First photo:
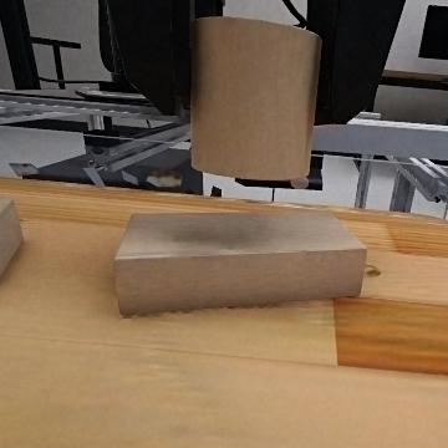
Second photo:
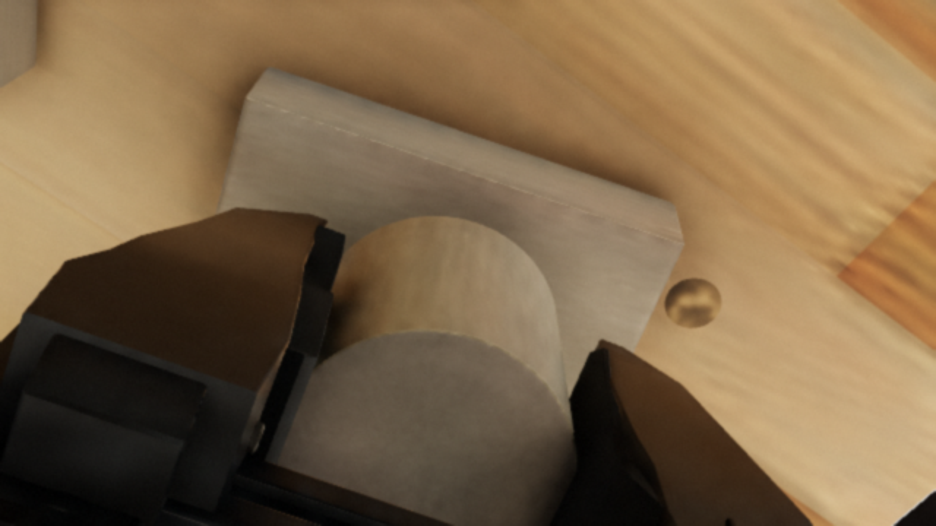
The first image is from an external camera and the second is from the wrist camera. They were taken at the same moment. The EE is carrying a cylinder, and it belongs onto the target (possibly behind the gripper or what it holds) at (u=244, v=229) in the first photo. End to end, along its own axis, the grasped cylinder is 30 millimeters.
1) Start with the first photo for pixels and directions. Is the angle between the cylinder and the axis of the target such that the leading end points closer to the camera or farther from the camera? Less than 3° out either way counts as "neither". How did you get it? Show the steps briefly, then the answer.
If it were straight, the cylinder would be seen about 77° from end-on
It's seen about 81° from end-on
Its back end leans 81 - 77 = 4° farther from the camera, so its leading end points closer to the camera
Answer: closer
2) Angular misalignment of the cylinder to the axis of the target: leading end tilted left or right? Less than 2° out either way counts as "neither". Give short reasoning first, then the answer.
Leading end at (251, 169)
30 mm back along its center line: (257, 34)
If it were straight, that would be at (255, 32)
The difference has a component of 2.5 px right
At about 4.55 px/mm, that's 2.5 / 4.55 = 0.5 mm
Its back end leans asin(0.5 / 30) = 1° that way, so its leading end points left
Answer: neither
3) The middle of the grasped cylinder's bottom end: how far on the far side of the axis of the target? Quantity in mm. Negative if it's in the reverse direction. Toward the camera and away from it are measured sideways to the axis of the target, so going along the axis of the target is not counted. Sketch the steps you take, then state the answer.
The first photo: leading end at (251, 169), target at (244, 229)
The second photo: leading end at (436, 328), target at (434, 267)
Let g be the gap along the axis, d the offset away from the first photo's camera, and s the offset to the right in the first photo
s ≈ 1.5 mm
In the first photo it looks 15.4 mm out along the axis: 0.93 g + 0.37 d = 15.4
In the second photo it looks 7.2 mm out along the axis: 0.45 g - 0.86 d + 0.26 s = 7.2
Solving: g = 16.3 mm, d = 0.6 mm
Answer: 0.6
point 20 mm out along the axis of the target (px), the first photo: (245, 154)
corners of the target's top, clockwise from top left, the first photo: (130, 212), (330, 210), (369, 247), (111, 258)
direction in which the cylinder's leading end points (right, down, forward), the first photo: [-0.09, 0.93, 0.35]
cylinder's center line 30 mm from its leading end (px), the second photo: (425, 464)
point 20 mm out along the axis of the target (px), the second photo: (420, 341)
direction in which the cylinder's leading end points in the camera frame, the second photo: [0.01, -0.39, 0.92]
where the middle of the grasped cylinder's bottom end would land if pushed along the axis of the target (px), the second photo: (446, 269)
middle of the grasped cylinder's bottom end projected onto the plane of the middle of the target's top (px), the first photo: (249, 229)
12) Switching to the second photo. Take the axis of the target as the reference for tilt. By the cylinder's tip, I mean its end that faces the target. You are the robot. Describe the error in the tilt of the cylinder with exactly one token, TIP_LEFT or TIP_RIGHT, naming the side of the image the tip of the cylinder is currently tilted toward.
TIP_LEFT
